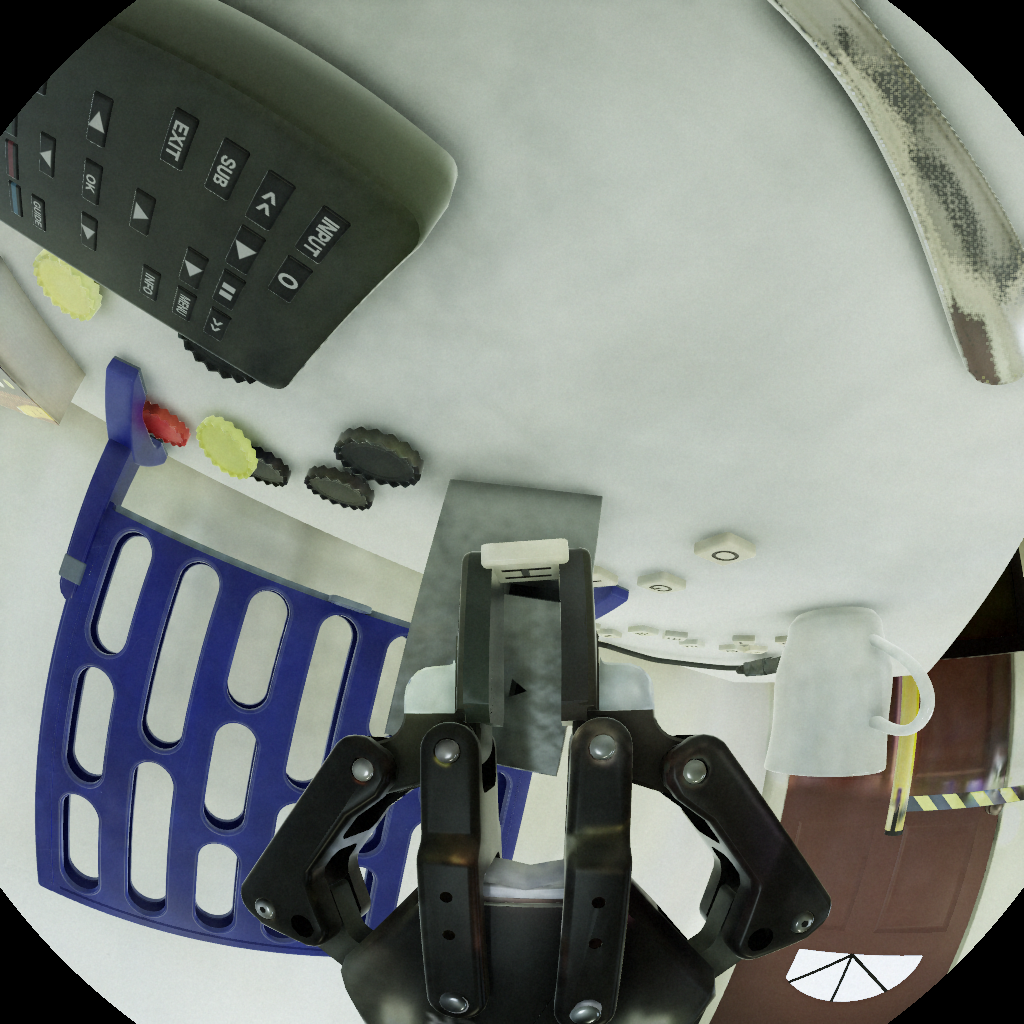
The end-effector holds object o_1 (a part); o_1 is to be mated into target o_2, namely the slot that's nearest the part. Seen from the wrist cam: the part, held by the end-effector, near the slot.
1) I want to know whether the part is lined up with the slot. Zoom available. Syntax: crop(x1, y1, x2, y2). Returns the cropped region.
crop(480, 520, 610, 650)
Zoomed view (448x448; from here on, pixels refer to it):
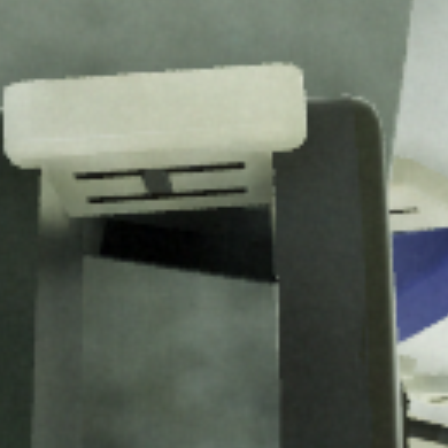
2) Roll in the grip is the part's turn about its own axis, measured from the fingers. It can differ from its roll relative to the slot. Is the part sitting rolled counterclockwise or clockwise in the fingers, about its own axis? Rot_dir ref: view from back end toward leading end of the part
Counterclockwise
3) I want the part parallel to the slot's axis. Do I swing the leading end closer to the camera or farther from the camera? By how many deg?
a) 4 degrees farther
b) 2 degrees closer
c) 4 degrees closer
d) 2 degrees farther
c
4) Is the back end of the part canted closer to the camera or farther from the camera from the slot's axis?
Closer
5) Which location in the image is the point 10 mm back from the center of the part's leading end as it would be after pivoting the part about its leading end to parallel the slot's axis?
(155, 138)
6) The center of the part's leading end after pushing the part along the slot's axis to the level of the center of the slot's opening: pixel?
(200, 266)
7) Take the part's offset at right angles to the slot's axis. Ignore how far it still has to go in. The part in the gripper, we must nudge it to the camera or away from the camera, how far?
Away from the camera, 3.2 mm.
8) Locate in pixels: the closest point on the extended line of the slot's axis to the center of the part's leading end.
(159, 143)
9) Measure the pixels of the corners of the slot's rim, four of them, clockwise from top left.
(89, 185), (308, 217), (297, 285), (75, 250)
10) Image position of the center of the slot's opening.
(191, 234)
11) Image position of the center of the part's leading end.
(170, 181)
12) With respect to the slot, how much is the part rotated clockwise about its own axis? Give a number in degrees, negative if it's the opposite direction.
-13
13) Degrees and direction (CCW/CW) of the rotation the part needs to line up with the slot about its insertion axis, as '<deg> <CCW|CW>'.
13 CW
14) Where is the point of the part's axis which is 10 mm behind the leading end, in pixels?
(161, 146)
